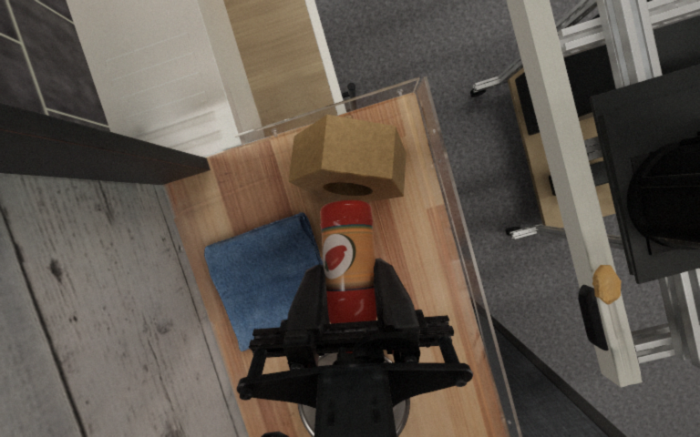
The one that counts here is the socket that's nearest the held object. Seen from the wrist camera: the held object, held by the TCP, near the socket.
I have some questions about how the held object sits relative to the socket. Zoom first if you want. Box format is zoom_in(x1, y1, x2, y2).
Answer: zoom_in(220, 110, 440, 330)
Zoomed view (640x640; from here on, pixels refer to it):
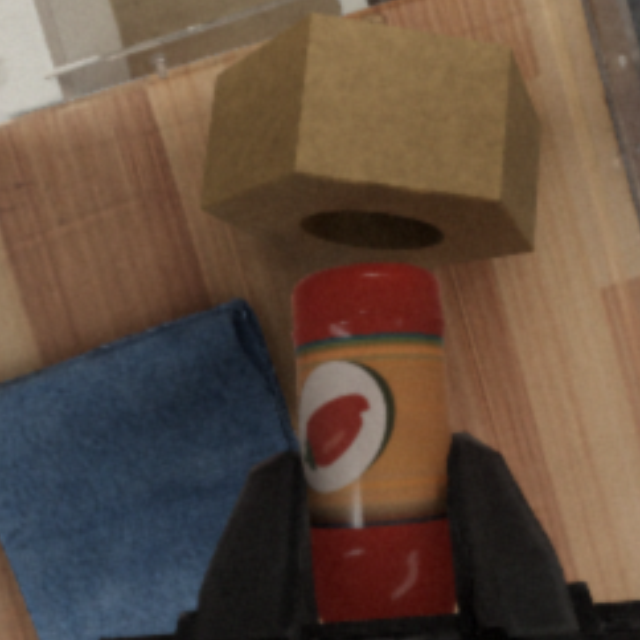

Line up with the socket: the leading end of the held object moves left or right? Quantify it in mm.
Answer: right, 0.6 mm

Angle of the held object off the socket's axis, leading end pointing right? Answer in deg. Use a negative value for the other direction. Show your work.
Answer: Leading end at (365, 276)
50 mm back along its center line: (381, 502)
If it were straight, that would be at (344, 501)
The difference has a component of 36.1 px right
At about 4.59 px/mm, that's 36.1 / 4.59 = 7.9 mm
Its tail end leans asin(7.9 / 50) = 9° that way, so its leading end points left
Answer: -9
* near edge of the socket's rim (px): (373, 211)
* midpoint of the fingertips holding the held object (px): (379, 480)
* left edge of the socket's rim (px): (299, 225)
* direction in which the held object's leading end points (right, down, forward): [-0.07, -0.98, 0.18]
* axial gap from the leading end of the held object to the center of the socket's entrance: 14.7 mm
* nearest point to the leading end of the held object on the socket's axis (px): (366, 289)
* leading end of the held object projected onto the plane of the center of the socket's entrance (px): (371, 214)
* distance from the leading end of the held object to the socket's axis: 15.7 mm
